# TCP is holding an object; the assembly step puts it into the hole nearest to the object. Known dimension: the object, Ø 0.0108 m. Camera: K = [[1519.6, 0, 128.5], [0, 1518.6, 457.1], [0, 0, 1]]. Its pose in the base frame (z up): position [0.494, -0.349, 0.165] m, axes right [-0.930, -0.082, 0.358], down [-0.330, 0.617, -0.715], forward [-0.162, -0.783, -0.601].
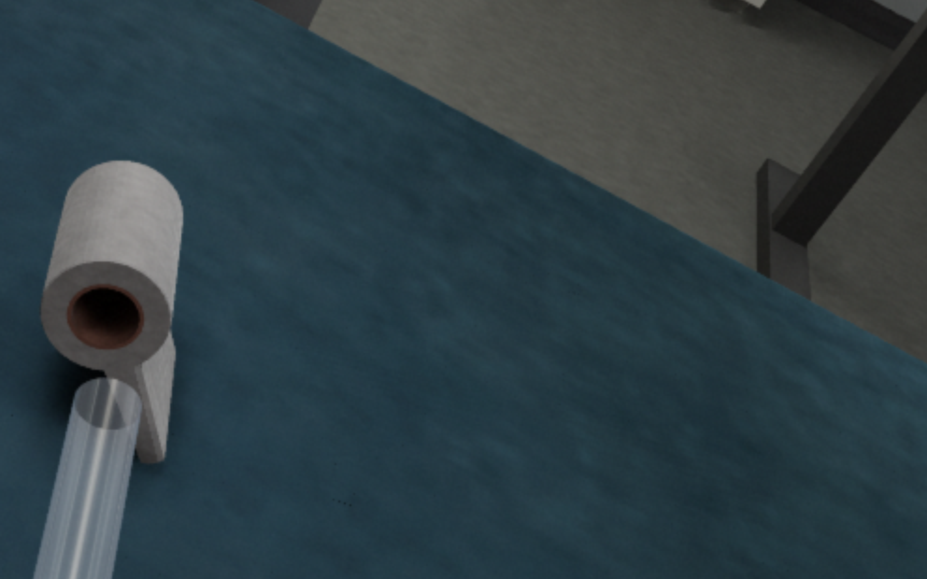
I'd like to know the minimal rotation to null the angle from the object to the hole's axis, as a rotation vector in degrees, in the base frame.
[5, 0, 0]

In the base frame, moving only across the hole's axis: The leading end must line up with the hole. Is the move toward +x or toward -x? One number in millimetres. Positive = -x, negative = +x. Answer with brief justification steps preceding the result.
Move to the right ≈ -2.7 mm, along [-0.98, 0.00, 0.22]
Move away from the viewer ≈ -2.9 mm, along [-0.22, 0.00, -0.98]
x: -2.7 × -0.98 + -2.9 × -0.22 = 3.3 mm
Final answer: -3.3

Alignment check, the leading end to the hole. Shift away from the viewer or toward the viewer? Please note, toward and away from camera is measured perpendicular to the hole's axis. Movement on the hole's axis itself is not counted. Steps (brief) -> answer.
Leading end at [107, 404], hole at [105, 317]
Gap along the axis ≈ 20.1 mm
Pushed straight in, it lands at [118, 334]
Its miss has a component of 14.3 px away from the viewer
Scale that way ≈ 4.95 px/mm
Offset = 14.3 / 4.95 = 2.9 mm
Final answer: toward

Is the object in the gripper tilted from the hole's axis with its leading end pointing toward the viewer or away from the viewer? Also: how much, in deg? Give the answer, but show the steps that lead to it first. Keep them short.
If it were straight, the object would be seen about 37° from end-on
It's seen about 42° from end-on
Its tail end leans 42 - 37 = 5° away from the viewer, so its leading end points toward the viewer
Final answer: toward, 5°

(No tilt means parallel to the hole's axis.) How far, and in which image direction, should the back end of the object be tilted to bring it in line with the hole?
2° to the right

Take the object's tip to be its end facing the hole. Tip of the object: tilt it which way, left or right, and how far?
2° to the left
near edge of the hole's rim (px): [110, 288]
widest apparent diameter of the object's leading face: 68 px
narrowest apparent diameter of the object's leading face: 51 px
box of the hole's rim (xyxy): [71, 288, 139, 345]
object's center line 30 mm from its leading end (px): [80, 540]
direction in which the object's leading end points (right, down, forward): [0.12, -0.68, 0.72]
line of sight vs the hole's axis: 33°
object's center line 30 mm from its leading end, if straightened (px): [88, 527]
